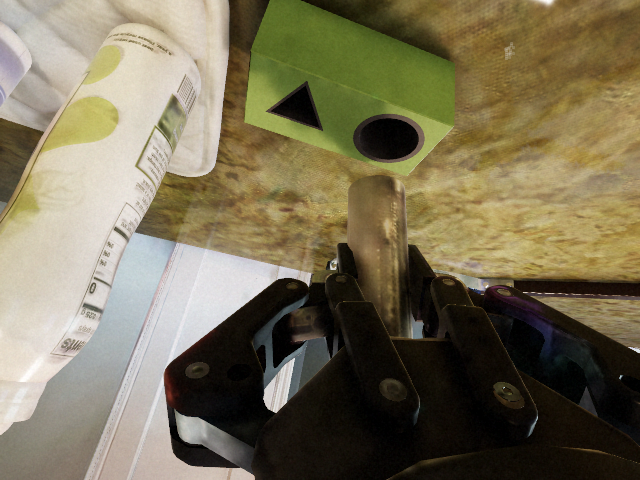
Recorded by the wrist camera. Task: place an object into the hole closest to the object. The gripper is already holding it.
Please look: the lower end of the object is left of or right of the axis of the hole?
Left

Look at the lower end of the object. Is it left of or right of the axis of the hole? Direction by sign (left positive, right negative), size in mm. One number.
3.1

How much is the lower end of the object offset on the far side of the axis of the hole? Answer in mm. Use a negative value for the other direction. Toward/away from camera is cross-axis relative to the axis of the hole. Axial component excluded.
12.4

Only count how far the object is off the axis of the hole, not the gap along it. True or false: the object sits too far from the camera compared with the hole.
True

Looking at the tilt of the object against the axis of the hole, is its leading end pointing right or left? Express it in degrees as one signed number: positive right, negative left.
-7

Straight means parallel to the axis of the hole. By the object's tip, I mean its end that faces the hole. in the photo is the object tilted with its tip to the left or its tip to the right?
left

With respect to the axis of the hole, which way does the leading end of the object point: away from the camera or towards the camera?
Towards
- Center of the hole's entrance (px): (388, 140)
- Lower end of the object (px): (376, 189)
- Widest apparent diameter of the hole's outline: 60 px
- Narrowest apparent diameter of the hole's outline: 41 px
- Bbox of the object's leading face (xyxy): [348, 174, 404, 202]
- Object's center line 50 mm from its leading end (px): (378, 281)
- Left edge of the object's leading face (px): (348, 190)
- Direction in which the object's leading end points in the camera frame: [0.04, -0.93, 0.37]
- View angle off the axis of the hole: 48 degrees
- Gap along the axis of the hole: 23.0 mm
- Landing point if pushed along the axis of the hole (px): (380, 155)
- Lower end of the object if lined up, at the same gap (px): (383, 176)
